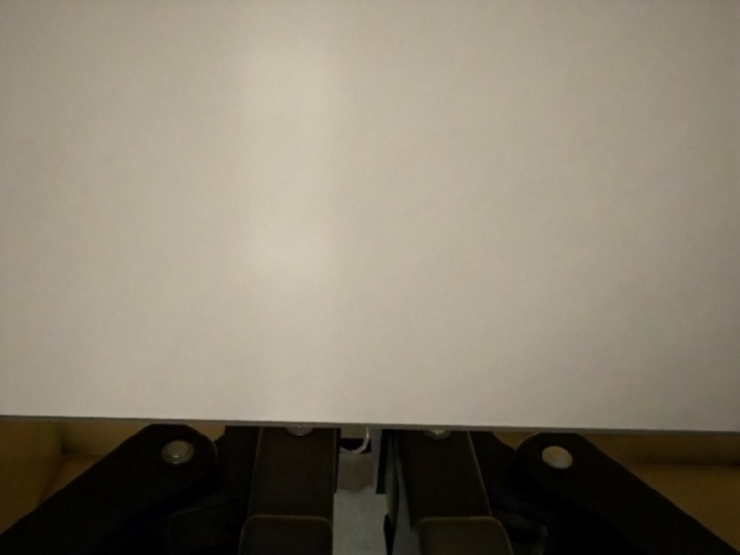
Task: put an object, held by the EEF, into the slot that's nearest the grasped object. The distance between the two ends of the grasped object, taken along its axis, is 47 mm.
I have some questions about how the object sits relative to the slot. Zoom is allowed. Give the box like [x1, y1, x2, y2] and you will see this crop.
[300, 400, 410, 510]
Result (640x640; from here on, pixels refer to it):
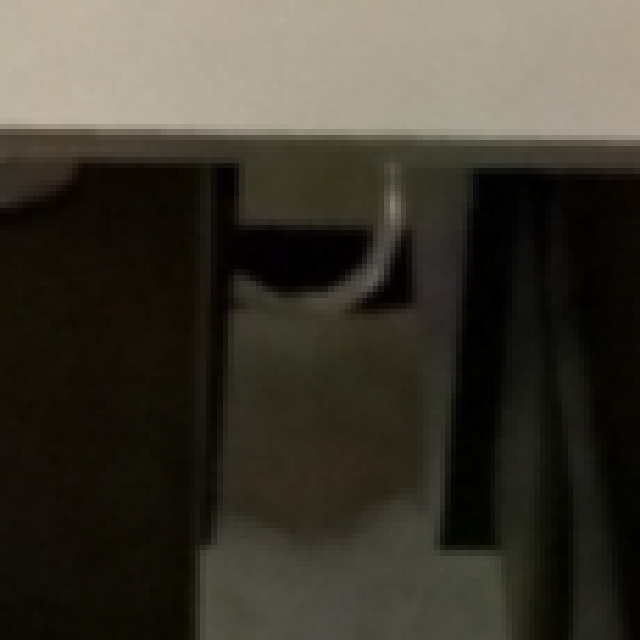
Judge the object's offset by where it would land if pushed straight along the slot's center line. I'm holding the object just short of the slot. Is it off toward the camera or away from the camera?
It's off toward the camera.
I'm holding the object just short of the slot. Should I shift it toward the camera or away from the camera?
I should shift it away from the camera.
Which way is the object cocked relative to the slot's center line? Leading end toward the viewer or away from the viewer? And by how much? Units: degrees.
7.6° toward
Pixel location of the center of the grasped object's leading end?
(273, 318)
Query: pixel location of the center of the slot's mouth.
(274, 267)
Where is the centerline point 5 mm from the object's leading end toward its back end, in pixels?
(281, 198)
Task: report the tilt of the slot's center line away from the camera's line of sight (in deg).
56.4
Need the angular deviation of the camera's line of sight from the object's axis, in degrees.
63.4
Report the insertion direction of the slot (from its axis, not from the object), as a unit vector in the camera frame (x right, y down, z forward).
[-0.07, 0.93, 0.37]
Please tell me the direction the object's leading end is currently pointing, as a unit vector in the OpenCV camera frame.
[-0.07, 0.97, 0.24]
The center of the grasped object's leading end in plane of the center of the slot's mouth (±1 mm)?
Yes
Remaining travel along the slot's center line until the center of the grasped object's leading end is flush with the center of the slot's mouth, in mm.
0.5 mm
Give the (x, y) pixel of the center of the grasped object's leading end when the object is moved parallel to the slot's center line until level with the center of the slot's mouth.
(272, 330)
